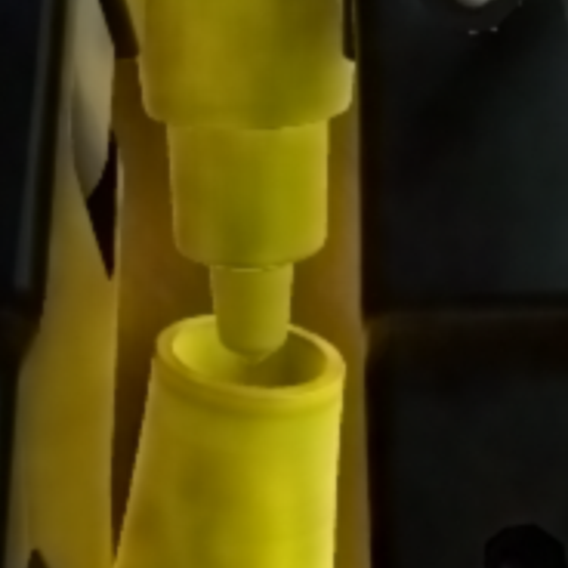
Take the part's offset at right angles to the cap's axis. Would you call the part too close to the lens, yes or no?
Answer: Yes
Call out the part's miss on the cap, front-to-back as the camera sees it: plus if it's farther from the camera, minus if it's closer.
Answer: -8 mm
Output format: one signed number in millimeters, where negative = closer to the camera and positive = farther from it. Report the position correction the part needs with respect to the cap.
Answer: 8
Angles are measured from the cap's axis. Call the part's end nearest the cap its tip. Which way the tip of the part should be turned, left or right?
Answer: It should be turned to the left.
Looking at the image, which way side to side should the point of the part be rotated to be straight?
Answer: Left
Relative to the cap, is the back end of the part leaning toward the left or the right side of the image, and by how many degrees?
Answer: Toward the left side, 8 degrees
